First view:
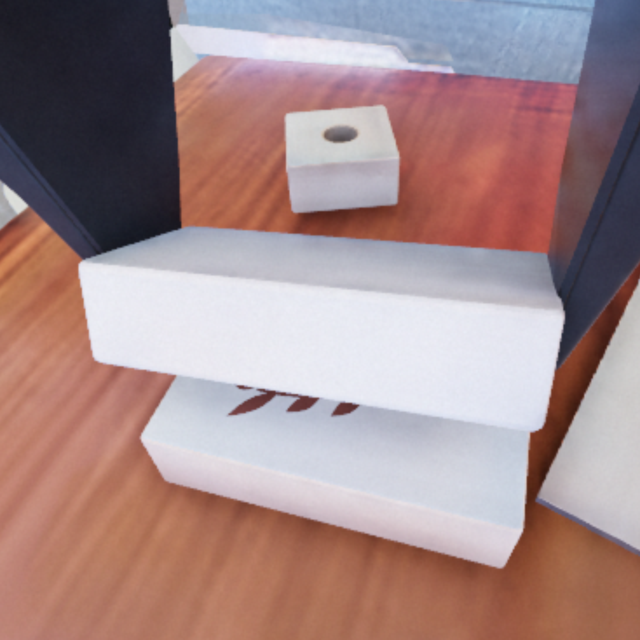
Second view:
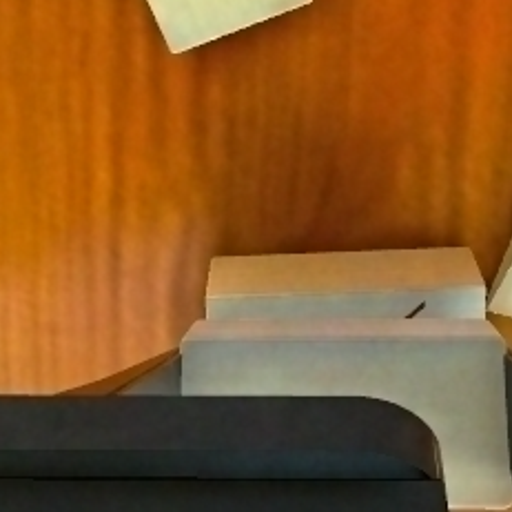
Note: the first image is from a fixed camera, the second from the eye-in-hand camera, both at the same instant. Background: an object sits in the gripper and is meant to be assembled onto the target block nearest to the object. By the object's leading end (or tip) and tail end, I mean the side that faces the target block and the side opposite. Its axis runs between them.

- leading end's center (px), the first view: (324, 353)
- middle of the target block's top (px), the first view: (341, 403)
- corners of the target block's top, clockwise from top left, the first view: (212, 311), (535, 369), (525, 534), (134, 439)
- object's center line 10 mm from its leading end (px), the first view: (325, 290)
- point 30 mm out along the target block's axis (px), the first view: (331, 265)
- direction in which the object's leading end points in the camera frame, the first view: [-0.01, 0.92, 0.38]
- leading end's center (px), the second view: (342, 394)
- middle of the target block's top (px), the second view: (347, 350)
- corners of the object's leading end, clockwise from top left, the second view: (193, 318), (490, 317), (498, 474), (189, 473)
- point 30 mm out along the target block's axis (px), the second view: (361, 469)
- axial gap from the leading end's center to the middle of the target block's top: 12 mm
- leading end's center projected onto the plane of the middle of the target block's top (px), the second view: (338, 350)
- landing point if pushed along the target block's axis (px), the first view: (329, 401)
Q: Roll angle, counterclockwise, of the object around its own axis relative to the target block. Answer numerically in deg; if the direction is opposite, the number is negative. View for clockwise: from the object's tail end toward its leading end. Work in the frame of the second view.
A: -1
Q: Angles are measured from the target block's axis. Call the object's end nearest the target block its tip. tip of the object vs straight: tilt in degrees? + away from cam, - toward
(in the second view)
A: +26°
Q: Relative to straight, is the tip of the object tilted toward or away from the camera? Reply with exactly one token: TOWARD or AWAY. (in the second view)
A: AWAY
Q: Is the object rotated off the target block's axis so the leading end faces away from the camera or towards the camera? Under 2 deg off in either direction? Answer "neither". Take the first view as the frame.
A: towards
